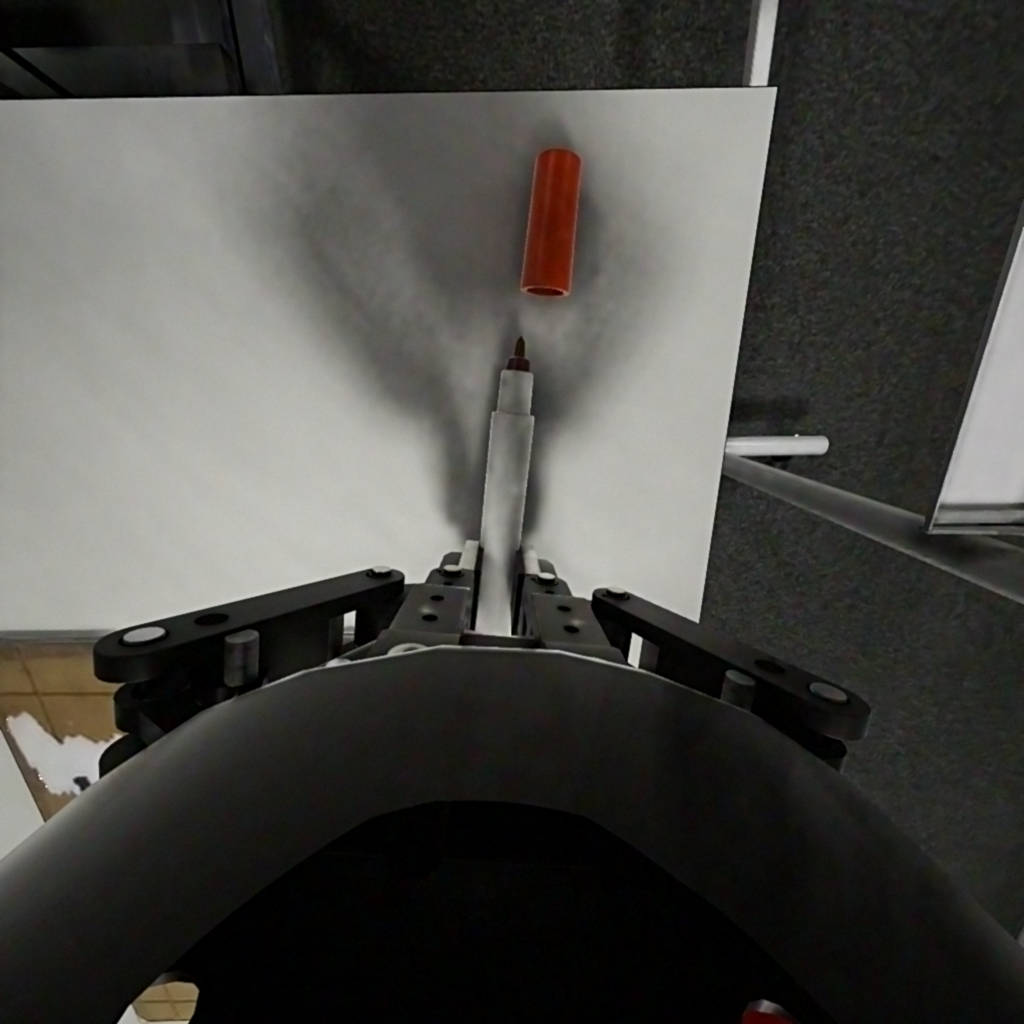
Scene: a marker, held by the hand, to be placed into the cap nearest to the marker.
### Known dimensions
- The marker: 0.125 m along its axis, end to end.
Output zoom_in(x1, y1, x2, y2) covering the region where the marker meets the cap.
zoom_in(420, 210, 610, 400)
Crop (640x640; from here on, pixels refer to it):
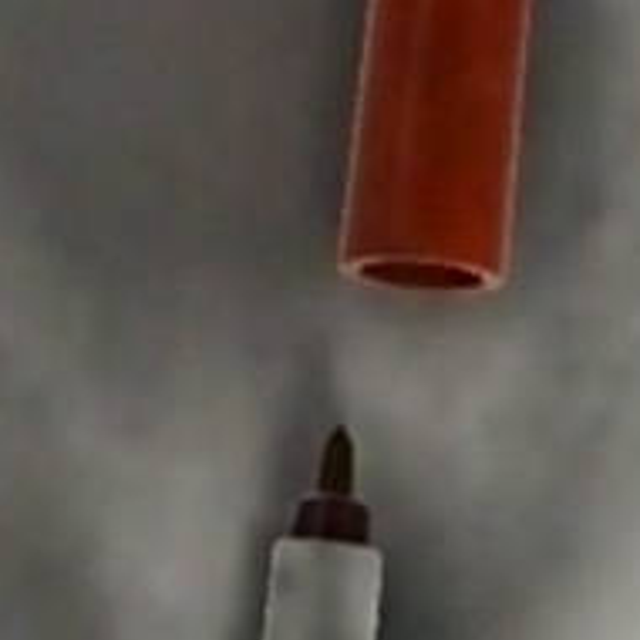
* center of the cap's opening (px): [421, 276]
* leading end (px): [341, 422]
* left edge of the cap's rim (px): [360, 270]
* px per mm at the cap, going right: 10.1
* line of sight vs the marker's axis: 79°
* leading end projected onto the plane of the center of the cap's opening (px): [355, 266]
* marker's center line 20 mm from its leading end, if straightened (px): [322, 627]
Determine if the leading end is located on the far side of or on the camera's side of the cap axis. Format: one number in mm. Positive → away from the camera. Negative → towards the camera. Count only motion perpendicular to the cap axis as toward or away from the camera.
-2
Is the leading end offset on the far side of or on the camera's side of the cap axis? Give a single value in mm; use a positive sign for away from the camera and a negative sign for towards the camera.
-2
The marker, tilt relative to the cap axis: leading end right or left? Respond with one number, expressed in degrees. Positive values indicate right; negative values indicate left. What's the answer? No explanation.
1
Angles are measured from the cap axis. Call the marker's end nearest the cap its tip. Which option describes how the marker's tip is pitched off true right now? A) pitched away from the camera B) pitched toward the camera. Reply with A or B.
A
